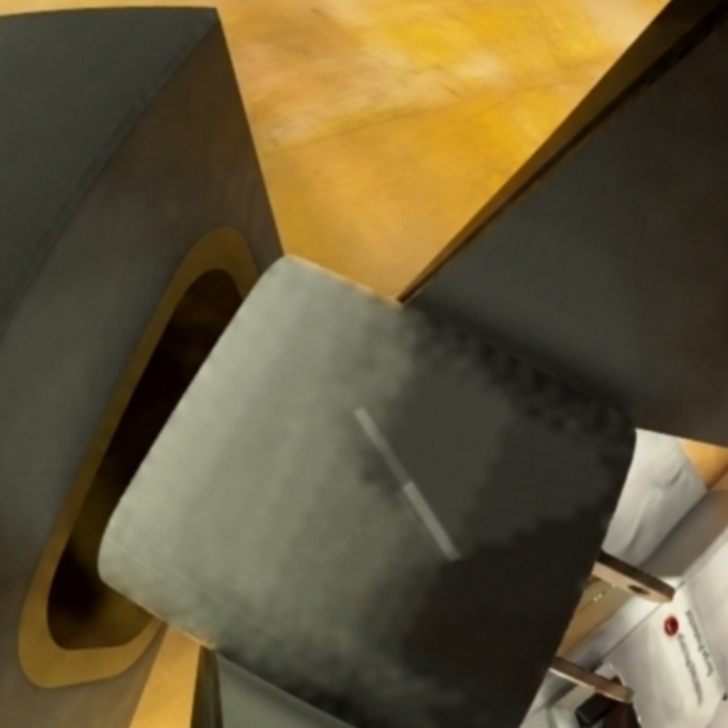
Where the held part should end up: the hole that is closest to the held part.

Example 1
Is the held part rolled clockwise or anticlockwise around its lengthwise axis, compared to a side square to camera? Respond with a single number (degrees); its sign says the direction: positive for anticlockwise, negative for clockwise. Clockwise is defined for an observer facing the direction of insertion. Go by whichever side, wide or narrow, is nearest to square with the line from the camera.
-9
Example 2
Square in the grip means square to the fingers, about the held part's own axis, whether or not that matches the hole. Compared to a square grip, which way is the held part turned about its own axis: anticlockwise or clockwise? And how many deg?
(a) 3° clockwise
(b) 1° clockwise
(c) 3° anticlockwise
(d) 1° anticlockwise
a
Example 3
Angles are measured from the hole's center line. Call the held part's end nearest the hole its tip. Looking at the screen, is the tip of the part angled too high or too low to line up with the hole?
Too high
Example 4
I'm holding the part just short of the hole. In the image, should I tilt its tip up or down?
Down
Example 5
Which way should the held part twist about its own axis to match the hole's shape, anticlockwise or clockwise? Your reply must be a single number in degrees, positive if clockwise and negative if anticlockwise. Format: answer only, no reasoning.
-1
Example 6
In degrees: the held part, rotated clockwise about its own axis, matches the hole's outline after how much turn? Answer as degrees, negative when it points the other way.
-1
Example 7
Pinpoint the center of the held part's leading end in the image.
(214, 428)
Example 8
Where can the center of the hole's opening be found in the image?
(169, 471)
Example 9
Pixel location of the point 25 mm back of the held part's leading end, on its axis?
(408, 530)
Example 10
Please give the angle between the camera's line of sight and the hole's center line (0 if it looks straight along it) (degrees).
66°
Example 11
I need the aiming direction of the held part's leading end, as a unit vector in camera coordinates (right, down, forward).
[-0.88, -0.44, 0.16]
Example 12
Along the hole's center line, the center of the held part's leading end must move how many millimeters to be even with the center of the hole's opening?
3.7 mm
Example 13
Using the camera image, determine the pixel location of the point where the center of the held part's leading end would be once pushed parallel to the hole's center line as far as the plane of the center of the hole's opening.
(187, 418)
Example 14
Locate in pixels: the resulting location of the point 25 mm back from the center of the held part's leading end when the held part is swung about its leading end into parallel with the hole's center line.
(421, 501)
